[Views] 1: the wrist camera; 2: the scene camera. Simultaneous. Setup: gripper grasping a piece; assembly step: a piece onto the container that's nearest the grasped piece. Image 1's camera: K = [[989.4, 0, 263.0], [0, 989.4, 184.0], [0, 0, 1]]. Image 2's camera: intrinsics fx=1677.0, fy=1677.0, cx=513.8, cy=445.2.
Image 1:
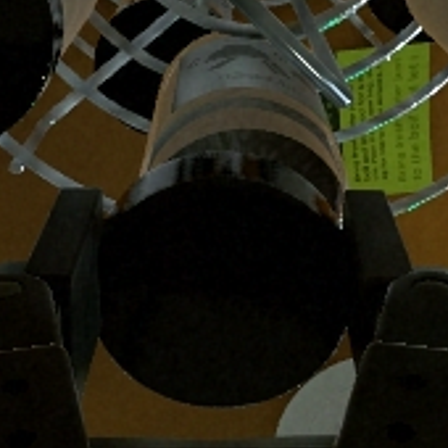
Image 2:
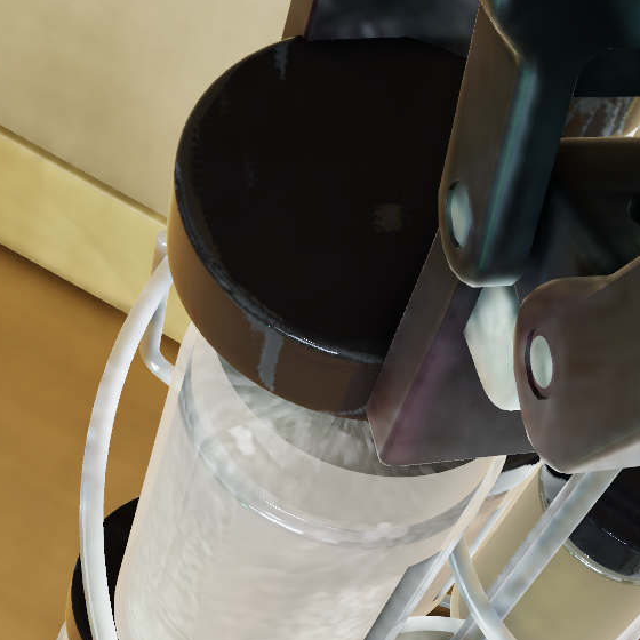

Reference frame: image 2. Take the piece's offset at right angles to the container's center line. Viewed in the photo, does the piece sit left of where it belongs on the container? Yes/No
Yes
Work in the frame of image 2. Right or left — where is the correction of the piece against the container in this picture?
Right
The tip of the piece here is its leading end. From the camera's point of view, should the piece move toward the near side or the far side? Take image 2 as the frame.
Toward the near side.
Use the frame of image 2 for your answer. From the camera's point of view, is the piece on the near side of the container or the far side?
The far side.
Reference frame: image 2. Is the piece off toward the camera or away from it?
away
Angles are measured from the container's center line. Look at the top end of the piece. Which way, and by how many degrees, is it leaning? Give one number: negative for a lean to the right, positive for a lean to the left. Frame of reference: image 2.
+4°
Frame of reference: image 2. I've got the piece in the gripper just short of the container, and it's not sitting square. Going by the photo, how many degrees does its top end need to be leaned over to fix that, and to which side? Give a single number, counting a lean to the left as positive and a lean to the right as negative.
-4°
